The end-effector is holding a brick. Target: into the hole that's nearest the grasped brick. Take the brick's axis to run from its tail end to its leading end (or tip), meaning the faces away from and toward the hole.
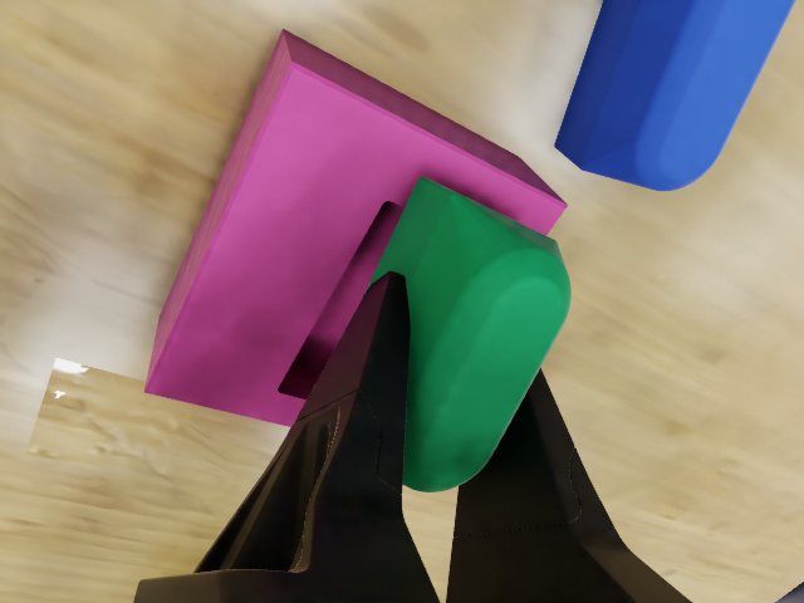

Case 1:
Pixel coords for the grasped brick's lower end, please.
(416, 311)

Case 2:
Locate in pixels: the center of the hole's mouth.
(380, 322)

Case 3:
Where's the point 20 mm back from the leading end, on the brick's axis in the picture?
(449, 345)

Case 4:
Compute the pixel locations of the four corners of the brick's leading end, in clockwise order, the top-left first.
(419, 174), (518, 222), (413, 426), (312, 403)

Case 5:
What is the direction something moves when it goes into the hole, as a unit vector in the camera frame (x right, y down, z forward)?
[-0.21, -0.55, 0.81]

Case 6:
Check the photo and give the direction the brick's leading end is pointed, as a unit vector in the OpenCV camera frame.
[-0.36, -0.37, 0.86]

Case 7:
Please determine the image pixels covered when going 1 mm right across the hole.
3.6

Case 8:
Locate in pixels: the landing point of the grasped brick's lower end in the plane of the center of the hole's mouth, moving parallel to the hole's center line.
(408, 292)

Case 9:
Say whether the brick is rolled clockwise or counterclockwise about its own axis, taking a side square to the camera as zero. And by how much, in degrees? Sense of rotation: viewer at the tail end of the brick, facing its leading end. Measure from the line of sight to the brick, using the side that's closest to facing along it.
22° counterclockwise

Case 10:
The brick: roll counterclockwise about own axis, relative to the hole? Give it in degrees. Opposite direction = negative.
0

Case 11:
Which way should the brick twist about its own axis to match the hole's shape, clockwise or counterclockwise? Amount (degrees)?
0°

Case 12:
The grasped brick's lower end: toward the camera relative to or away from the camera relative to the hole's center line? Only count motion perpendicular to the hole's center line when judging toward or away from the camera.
Toward

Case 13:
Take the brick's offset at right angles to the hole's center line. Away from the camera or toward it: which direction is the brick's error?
Toward the camera.

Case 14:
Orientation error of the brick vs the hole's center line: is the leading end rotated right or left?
Left

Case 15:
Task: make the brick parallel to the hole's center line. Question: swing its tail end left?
Yes

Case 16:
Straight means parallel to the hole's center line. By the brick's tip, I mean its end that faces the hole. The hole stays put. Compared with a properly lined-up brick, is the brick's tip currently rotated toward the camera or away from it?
The tip is rotated 8° away from the camera.

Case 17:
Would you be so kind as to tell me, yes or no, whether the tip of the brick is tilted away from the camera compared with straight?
Yes

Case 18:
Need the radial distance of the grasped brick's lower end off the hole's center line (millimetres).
11.9
